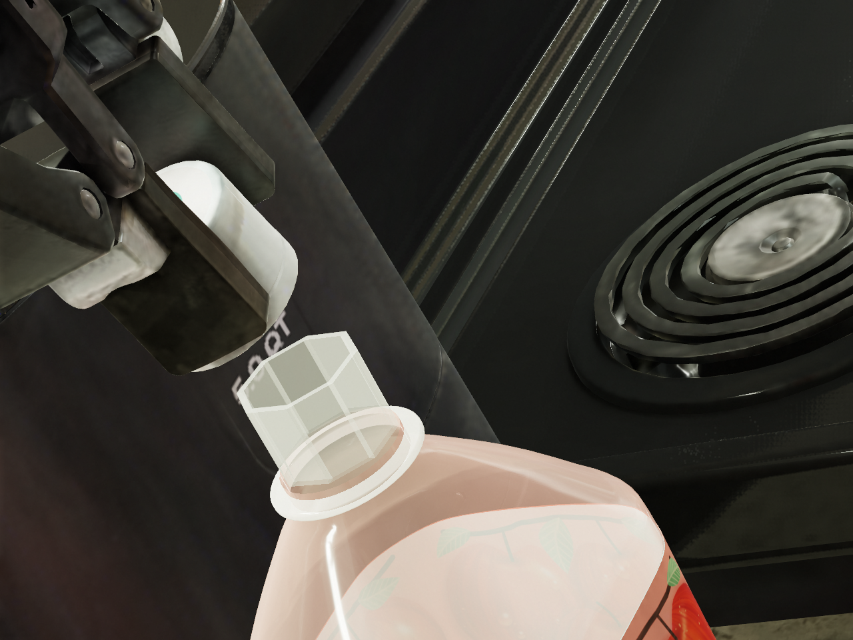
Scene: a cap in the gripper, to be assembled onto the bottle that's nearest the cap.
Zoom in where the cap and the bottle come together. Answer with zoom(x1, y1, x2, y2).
zoom(60, 190, 460, 590)
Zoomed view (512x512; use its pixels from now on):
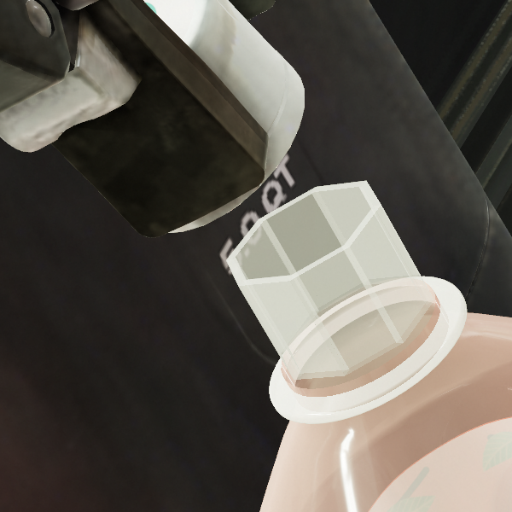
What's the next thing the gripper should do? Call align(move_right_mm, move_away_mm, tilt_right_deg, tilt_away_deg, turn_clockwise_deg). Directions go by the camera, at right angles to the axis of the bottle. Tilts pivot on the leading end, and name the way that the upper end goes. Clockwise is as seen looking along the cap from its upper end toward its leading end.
align(4.5, 4.2, 11, 10, 0)
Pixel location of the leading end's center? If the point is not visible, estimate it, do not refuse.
(217, 146)
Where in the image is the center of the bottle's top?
(303, 232)
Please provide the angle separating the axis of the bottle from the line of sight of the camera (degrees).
65
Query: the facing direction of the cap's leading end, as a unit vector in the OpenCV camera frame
[0.54, 0.61, 0.58]
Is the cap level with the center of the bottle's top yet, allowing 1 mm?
no
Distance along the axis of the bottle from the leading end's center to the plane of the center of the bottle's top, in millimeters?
20 mm
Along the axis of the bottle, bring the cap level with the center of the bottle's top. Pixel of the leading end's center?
(282, 258)
